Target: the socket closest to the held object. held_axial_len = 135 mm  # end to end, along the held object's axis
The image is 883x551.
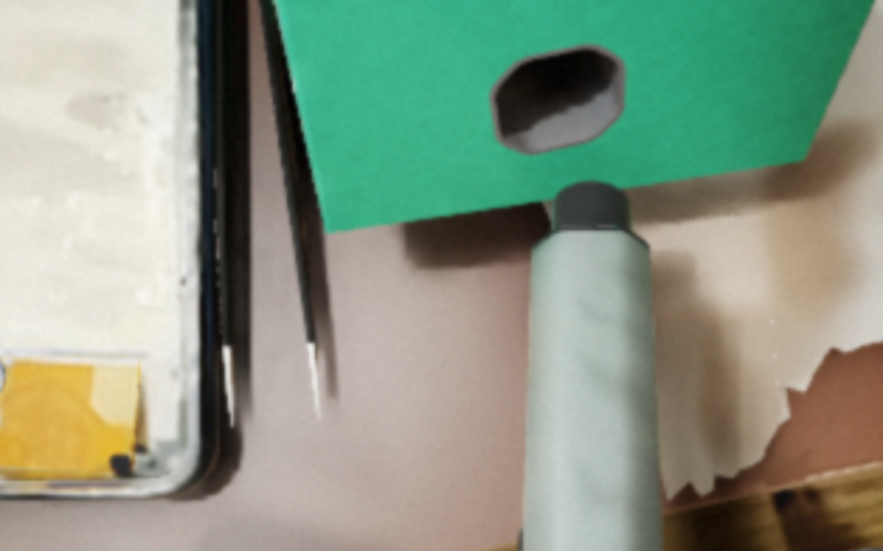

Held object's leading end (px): [591, 204]
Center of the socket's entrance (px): [559, 102]
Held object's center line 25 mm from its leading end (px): [592, 344]
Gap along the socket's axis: 11.8 mm
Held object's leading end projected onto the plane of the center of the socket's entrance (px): [569, 142]
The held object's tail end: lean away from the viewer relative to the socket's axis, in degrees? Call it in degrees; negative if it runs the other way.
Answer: -9.1
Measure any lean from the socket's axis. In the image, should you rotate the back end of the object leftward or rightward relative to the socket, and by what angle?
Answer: Rightward, 14.3°
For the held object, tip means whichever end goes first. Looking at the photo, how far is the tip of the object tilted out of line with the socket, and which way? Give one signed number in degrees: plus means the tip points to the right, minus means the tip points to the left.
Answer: 14.3°
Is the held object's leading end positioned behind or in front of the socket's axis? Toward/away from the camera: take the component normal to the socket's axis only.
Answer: Behind
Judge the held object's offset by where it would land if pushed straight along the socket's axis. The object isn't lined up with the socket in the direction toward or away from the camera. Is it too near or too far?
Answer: Too far
